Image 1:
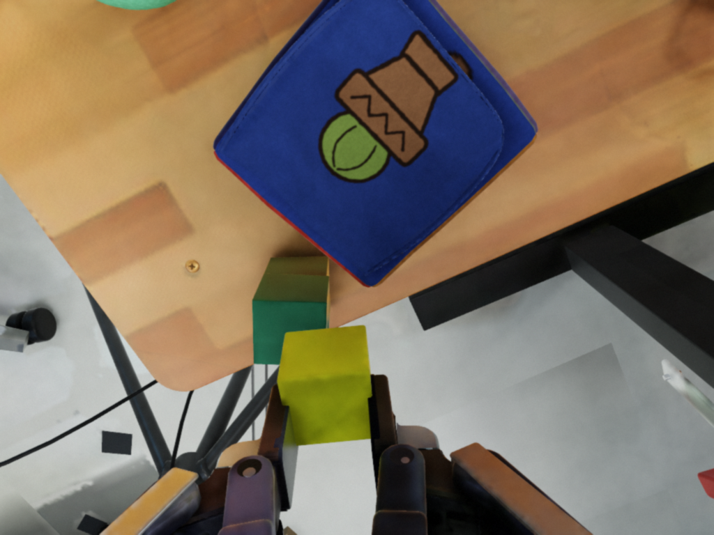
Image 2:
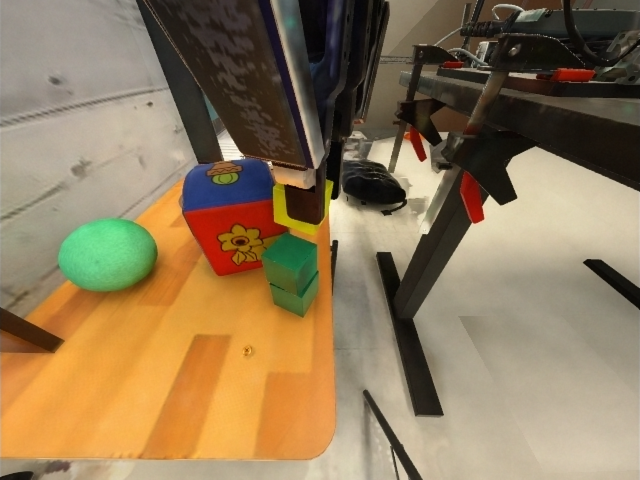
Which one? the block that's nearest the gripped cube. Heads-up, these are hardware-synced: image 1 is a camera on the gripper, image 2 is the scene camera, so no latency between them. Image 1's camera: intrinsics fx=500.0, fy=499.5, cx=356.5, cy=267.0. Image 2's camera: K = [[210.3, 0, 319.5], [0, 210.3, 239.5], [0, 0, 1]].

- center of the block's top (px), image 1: (289, 334)
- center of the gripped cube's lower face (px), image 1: (329, 359)
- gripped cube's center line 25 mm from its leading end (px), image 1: (329, 407)
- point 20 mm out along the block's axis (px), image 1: (283, 360)
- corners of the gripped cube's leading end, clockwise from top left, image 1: (284, 331), (366, 323), (372, 386), (296, 393)
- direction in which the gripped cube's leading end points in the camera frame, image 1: [-0.04, -0.46, 0.89]
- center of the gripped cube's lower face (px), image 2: (302, 217)
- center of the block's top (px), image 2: (289, 249)
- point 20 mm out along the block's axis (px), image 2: (287, 227)
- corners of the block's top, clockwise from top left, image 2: (259, 254), (285, 231), (318, 244), (295, 271)
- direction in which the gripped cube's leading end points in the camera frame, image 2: [-0.13, 0.72, 0.68]
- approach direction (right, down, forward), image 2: [-0.02, 0.75, 0.67]
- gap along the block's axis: 17.2 mm
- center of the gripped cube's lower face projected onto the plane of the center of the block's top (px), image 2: (303, 236)
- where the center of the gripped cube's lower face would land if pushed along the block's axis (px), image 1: (331, 337)
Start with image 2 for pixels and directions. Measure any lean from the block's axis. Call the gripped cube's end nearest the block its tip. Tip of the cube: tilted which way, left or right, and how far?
6.2° to the left
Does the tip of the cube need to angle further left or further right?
Further right
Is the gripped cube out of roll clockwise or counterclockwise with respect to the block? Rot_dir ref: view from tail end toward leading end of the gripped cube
counterclockwise
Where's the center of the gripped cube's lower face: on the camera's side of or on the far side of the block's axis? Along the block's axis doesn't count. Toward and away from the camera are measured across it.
far side
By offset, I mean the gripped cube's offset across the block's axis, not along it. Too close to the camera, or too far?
Too far.
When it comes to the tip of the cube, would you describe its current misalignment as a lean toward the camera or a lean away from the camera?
Away
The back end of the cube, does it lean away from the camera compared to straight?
No
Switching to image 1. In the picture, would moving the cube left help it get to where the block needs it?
Yes
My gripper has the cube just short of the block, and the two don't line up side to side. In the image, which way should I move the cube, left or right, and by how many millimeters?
Left, 16.9 mm
